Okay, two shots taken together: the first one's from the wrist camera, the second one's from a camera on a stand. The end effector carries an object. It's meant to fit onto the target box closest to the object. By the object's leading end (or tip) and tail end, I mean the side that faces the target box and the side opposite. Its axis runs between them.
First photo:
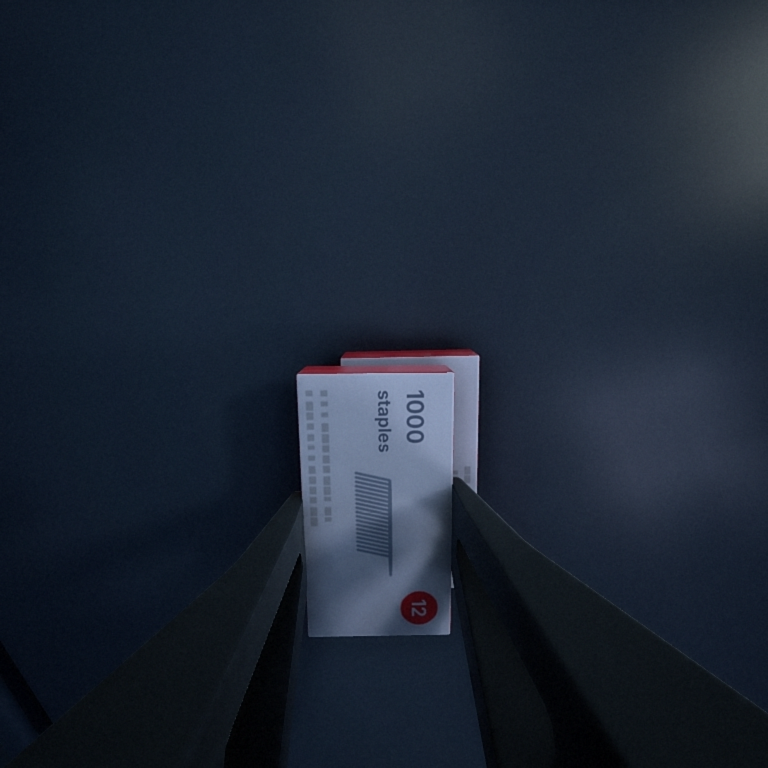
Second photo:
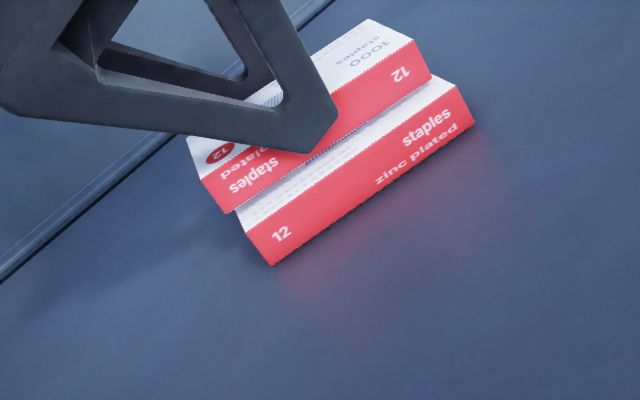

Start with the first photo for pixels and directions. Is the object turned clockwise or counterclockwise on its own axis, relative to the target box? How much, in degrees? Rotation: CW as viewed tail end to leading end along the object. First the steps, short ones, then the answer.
Across its leading end, its midline runs from [310, 491] to [445, 489]
Matched to the target box, that would run from [310, 491] to [445, 488]
So it's rolled about 1° clockwise
=> 1 degree clockwise

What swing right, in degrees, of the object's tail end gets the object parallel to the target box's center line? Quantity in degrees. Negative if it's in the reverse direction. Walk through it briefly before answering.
Leading end at [377, 490]
10 mm back along its center line: [377, 506]
If it were straight, that would be at [376, 507]
The difference has a component of 1.0 px right
At about 4.07 px/mm, that's 1.0 / 4.07 = 0.2 mm
Its tail end leans asin(0.2 / 10) = 1° that way, so its leading end points left
=> -1

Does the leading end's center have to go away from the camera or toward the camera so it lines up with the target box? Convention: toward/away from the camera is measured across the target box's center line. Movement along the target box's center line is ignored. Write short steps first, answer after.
The first photo: leading end at [377, 490], target box at [411, 479]
The second photo: leading end at [312, 127], target box at [330, 139]
Let g be the gap along the axis, d the offset away from the first photo's camera, and s the offset to the right in the first photo
s ≈ -9.1 mm
In the first photo it looks 1.8 mm out along the axis: 0.4 g + 0.91 d + 0.09 s = 1.8
In the second photo it looks 5.6 mm out along the axis: 0.92 g - 0.04 d - 0.38 s = 5.6
Solving: g = 2.4 mm, d = 1.8 mm
=> Toward

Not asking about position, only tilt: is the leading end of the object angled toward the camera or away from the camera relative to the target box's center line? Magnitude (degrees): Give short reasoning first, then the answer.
Leading end at [377, 490]
10 mm back along its center line: [377, 506]
If it were straight, that would be at [376, 507]
The difference has a component of 0.6 px toward the camera
At about 3.78 px/mm, that's 0.6 / 3.78 = 0.2 mm
Its tail end leans asin(0.2 / 10) = 1° that way, so its leading end points away from the camera
=> 1 degree away
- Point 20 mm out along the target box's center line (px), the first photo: [415, 514]
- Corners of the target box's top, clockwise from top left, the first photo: [338, 356], [481, 353], [476, 590], [348, 591]
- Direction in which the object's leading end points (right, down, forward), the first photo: [-0.01, -0.17, 0.99]
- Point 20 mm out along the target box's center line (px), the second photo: [294, 81]
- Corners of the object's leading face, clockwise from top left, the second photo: [208, 170], [387, 52], [433, 78], [226, 215]
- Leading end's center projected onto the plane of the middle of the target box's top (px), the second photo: [316, 134]
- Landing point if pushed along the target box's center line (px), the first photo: [377, 486]
